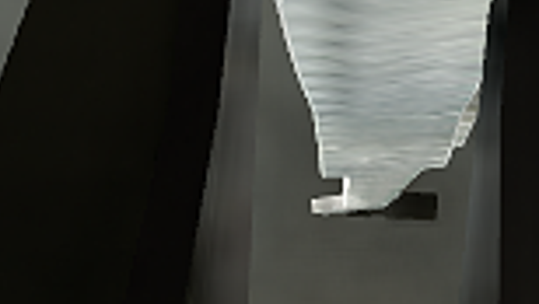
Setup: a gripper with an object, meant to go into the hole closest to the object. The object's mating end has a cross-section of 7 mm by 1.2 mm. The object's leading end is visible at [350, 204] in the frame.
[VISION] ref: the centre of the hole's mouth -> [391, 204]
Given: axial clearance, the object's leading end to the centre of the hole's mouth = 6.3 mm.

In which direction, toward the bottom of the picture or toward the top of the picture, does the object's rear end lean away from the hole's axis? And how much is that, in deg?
7° down
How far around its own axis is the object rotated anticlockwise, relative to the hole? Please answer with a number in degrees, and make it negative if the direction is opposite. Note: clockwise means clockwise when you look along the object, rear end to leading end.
11
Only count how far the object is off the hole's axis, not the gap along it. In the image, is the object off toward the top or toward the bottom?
Bottom
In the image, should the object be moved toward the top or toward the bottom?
Top
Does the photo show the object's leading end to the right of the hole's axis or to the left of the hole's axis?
left
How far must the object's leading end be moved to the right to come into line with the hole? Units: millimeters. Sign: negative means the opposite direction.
2.5
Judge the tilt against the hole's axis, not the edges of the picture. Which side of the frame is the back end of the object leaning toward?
Right
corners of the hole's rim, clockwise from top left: [347, 189], [438, 193], [436, 220], [344, 216]
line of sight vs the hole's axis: 16°
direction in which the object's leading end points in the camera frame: [0.04, 0.18, 0.98]
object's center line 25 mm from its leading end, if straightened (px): [285, 138]
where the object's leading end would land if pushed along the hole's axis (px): [364, 219]
